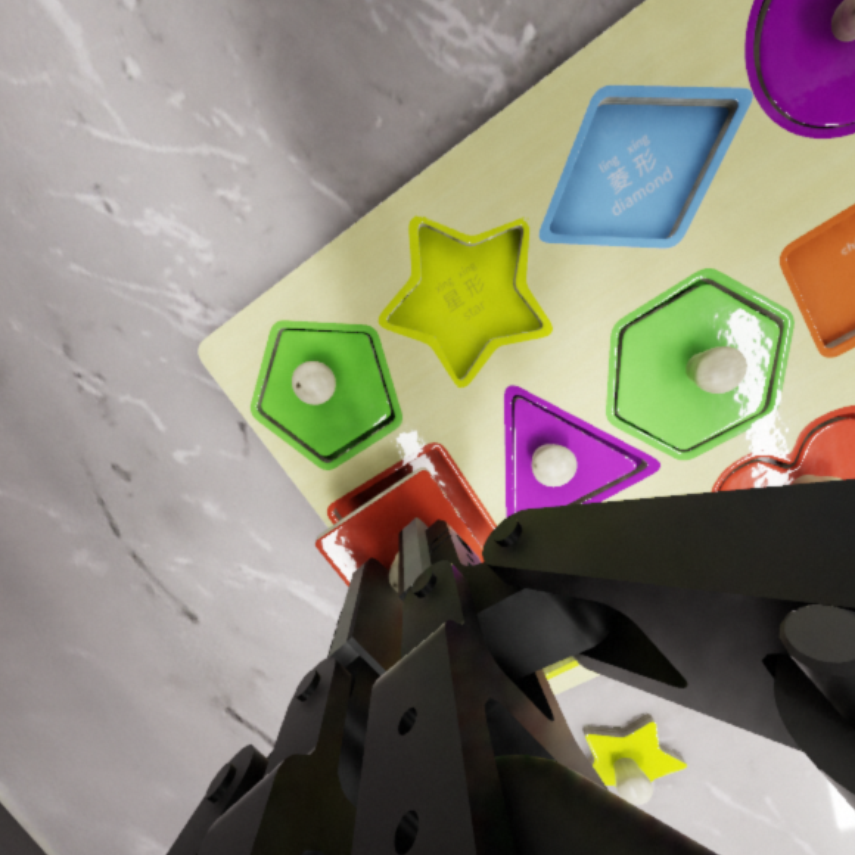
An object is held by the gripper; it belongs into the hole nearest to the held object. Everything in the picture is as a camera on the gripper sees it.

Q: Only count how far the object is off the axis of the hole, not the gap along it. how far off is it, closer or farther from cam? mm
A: farther, 1.3 mm
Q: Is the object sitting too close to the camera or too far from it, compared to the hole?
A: Too far
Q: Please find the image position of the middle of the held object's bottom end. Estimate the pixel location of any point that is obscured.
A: (405, 549)
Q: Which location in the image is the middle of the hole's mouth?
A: (417, 529)
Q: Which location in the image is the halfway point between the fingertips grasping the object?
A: (409, 578)
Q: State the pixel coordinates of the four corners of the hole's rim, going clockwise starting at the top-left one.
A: (329, 510), (436, 446), (504, 548), (400, 604)
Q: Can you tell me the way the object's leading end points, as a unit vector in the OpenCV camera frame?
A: [-0.11, -0.19, 0.98]
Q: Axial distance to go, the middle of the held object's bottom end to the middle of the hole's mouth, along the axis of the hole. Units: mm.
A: 11.0 mm
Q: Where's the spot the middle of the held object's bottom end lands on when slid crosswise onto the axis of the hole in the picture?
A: (415, 547)
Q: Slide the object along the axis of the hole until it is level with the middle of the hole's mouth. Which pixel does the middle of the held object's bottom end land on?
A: (408, 531)
